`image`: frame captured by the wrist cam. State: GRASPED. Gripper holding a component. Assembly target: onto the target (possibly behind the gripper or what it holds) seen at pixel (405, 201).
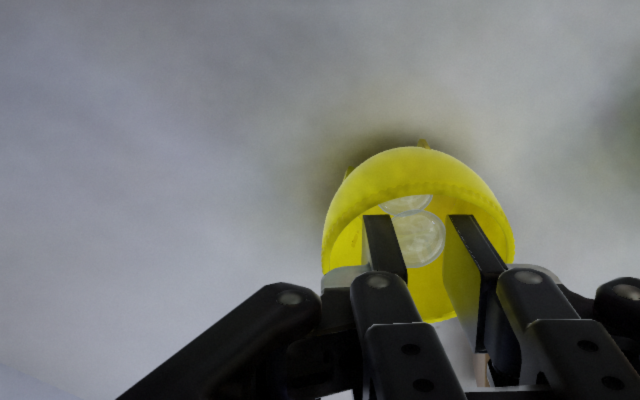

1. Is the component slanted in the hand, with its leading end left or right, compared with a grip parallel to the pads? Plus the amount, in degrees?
0°

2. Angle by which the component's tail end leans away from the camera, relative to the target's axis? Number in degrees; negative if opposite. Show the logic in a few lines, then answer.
If it were straight, the component would be seen about 43° from end-on
It's seen about 42° from end-on
Its tail end leans 43 - 42 = 1° closer to the camera, so its leading end points farther from the camera
Answer: -1

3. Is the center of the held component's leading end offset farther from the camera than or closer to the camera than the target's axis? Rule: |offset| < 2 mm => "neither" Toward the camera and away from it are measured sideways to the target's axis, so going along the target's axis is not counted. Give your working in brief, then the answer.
Leading end at (411, 233), target at (405, 201)
Gap along the axis ≈ 25.5 mm
Pushed straight on, it lands at (401, 180)
Its miss has a component of 21.7 px closer to the camera
Scale that way ≈ 2.4 px/mm
Offset = 21.7 / 2.4 = 9.0 mm
Answer: closer
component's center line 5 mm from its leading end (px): (414, 245)
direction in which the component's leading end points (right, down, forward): [-0.03, -0.61, 0.79]
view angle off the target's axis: 40°
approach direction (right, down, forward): [-0.01, -0.63, 0.78]
